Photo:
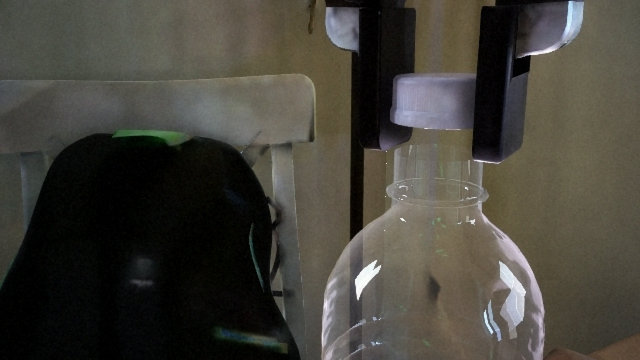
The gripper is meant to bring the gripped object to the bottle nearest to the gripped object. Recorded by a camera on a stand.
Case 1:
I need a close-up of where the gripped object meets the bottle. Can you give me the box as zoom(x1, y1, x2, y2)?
zoom(350, 50, 540, 240)
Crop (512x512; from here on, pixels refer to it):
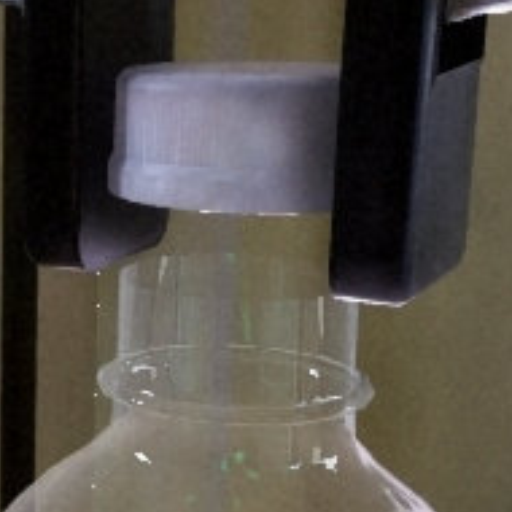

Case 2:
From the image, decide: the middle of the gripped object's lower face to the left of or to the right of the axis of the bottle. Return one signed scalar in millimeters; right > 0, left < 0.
0.8

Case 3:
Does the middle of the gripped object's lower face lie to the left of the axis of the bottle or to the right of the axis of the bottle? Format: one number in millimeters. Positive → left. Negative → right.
-0.8

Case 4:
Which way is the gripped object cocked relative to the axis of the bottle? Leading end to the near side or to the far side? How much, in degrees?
Far side, 0.2°

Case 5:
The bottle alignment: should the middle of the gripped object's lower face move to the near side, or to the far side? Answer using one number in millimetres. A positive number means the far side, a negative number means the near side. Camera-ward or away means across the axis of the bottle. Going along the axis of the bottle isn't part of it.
-2.2

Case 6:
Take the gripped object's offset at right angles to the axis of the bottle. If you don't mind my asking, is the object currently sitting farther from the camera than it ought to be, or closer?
farther

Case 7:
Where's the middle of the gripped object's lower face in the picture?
[250, 191]

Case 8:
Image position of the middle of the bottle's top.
[233, 370]

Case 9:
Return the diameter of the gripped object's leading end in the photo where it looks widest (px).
289 px

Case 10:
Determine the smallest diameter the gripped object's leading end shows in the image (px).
42 px

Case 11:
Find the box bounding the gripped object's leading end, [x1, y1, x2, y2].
[107, 172, 397, 214]

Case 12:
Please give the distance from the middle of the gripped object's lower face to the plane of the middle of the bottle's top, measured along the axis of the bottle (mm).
17.9 mm

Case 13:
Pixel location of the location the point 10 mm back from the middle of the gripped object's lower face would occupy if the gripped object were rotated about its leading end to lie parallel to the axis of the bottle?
[255, 90]

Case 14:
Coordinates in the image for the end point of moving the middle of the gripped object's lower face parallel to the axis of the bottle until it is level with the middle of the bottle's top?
[241, 365]
